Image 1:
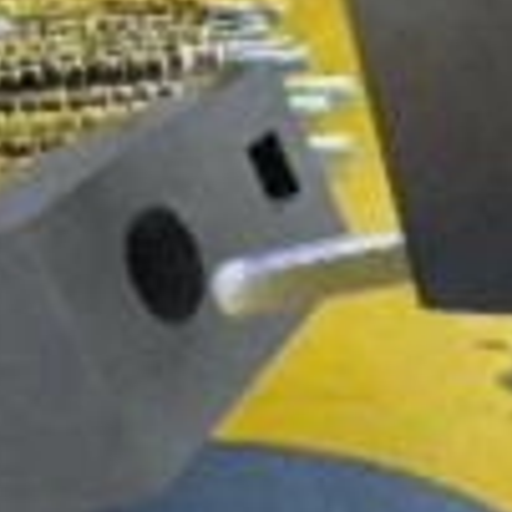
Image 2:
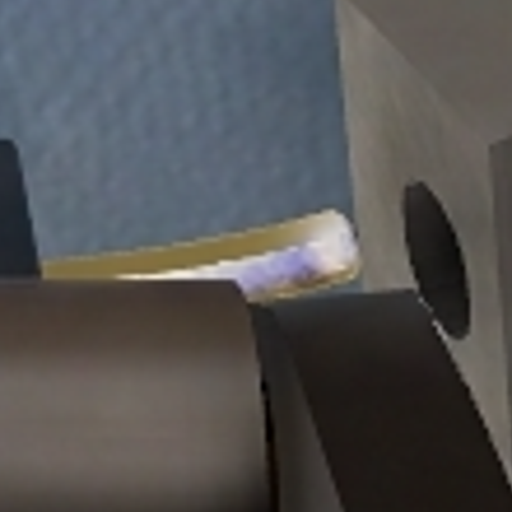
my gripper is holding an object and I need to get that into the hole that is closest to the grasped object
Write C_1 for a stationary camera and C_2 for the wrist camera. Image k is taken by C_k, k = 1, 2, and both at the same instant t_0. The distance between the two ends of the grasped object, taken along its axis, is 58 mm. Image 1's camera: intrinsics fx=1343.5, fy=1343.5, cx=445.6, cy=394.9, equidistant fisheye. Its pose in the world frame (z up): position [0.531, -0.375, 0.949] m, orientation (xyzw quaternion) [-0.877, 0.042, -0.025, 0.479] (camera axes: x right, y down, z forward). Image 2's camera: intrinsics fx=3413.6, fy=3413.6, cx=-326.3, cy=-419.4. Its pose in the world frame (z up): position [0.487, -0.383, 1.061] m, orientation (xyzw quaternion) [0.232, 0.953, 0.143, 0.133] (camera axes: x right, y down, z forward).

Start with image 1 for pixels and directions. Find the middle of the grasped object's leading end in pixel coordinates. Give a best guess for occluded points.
[223, 291]
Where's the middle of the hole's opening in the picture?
[166, 264]
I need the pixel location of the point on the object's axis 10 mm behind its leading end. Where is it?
[367, 265]
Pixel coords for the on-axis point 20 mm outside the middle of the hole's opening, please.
[463, 163]
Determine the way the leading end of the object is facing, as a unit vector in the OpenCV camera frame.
[-0.88, 0.10, 0.46]
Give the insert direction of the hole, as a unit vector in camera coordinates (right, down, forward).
[-0.89, 0.23, 0.40]
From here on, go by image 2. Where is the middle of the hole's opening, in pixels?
[435, 259]
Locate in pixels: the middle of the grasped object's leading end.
[354, 244]
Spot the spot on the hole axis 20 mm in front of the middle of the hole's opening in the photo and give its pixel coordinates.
[46, 371]
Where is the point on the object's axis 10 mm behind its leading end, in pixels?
[156, 269]
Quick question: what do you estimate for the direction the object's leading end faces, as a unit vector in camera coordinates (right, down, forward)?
[0.99, -0.10, 0.13]
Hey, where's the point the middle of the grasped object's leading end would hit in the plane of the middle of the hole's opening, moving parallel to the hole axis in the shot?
[411, 228]
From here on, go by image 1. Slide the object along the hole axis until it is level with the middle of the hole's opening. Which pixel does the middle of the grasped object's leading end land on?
[183, 304]
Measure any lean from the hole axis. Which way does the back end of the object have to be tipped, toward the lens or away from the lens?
Away from the lens
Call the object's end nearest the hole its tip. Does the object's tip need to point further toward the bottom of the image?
Yes
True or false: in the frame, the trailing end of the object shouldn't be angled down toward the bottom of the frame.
True
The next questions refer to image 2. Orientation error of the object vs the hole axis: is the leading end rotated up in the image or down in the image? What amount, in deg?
Down, 8.1 degrees
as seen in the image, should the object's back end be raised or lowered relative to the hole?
it should be lowered.
